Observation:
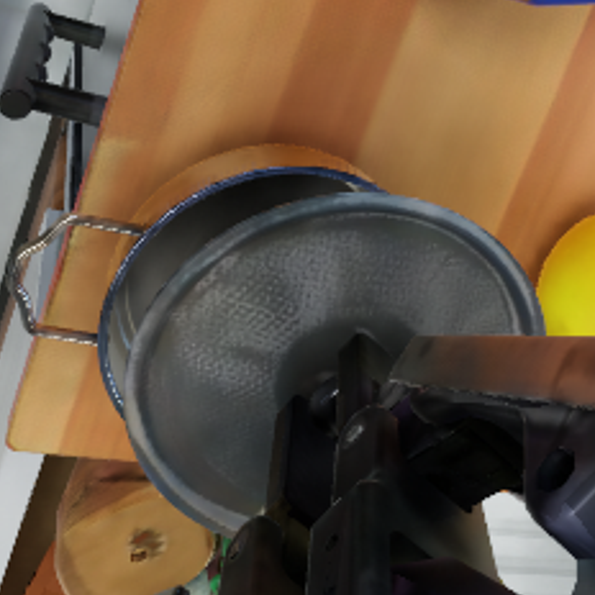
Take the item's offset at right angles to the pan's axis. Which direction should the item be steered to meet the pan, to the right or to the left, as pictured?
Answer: It should be steered to the left.

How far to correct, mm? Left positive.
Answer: 9.3 mm

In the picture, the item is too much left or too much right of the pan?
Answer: Too much right

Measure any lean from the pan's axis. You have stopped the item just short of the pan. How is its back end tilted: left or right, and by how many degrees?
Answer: Left, 8°

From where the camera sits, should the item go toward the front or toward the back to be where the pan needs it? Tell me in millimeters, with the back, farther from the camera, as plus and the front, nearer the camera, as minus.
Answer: +10.5 mm

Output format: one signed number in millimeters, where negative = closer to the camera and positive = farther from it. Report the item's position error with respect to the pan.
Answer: -10.5

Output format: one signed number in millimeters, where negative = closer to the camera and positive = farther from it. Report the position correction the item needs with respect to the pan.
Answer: 10.5
